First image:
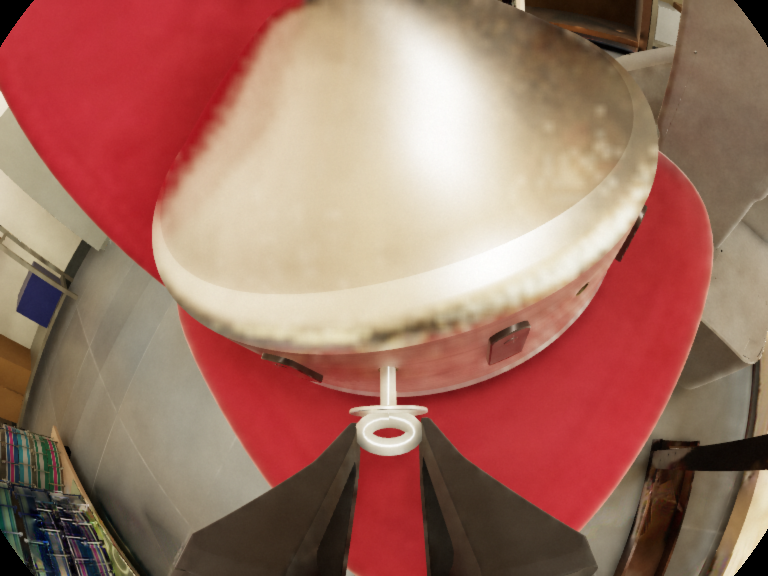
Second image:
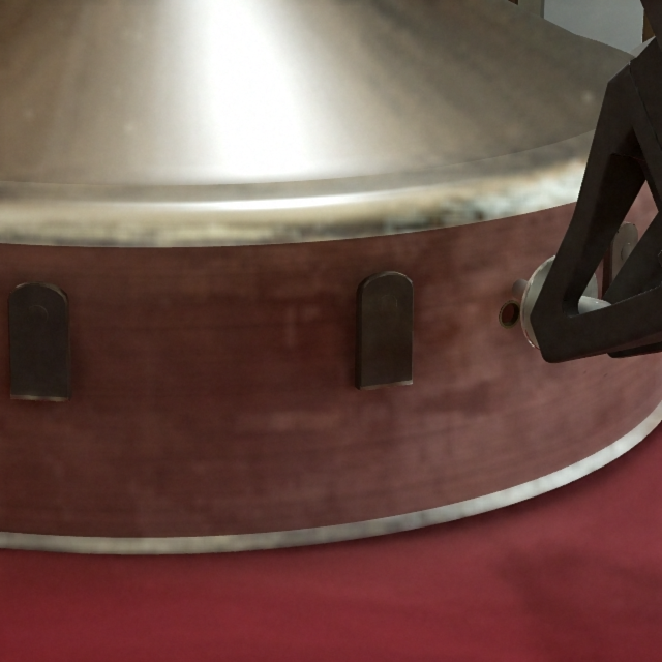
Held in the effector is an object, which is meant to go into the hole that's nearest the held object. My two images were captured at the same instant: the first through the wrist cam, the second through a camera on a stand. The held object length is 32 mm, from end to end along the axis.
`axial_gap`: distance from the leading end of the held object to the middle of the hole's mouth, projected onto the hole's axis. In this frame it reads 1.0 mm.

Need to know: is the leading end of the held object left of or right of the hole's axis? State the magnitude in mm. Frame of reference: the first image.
0 mm
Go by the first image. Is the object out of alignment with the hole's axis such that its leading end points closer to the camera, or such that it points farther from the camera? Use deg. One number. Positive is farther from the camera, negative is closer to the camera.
+1
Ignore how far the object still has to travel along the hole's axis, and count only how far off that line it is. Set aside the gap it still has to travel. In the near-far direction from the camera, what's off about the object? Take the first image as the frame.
It's too near the camera.
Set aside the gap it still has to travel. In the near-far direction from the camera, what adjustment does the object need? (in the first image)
Move it farther from the camera.
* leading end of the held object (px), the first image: (387, 368)
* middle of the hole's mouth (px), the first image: (388, 370)
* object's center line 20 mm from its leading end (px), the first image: (388, 423)
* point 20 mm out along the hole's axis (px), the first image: (389, 421)
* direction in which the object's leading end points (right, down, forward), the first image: [-0.02, -0.88, 0.48]
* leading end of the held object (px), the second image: (519, 288)
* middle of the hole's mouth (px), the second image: (510, 314)
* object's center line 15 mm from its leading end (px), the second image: (557, 302)
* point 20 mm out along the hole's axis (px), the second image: (561, 334)
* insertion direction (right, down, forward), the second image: [-0.61, -0.26, 0.75]
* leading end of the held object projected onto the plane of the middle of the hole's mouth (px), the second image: (516, 287)
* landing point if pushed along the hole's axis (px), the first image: (387, 365)
